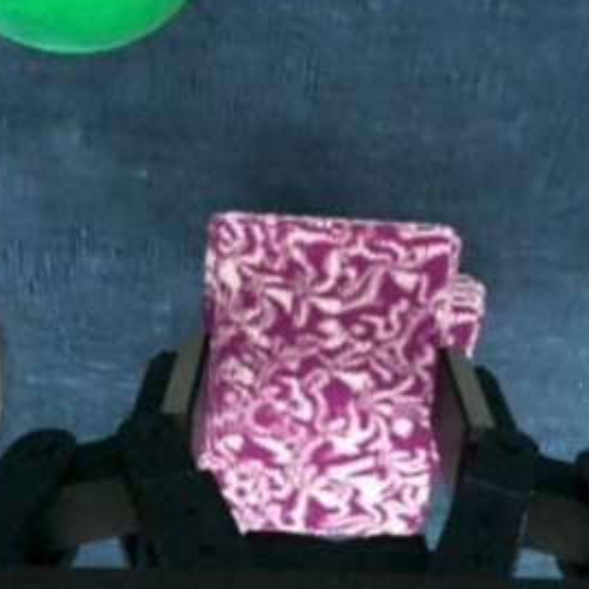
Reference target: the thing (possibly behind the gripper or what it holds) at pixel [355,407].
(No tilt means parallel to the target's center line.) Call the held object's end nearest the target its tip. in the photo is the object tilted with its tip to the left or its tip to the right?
left
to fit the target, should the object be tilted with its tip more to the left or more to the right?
right
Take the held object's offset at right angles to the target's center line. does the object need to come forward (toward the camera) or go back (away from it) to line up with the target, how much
back, 27.2 mm
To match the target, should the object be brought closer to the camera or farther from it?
Farther
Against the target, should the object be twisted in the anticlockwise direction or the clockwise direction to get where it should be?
clockwise
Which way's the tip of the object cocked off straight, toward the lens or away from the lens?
Away
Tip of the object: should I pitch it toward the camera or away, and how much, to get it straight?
Toward, 1.6°
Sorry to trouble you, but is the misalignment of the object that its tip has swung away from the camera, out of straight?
Yes
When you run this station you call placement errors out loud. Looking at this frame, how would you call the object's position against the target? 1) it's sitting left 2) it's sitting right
1
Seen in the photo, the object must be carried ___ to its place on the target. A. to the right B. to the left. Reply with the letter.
A
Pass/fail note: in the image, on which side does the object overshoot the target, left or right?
Left
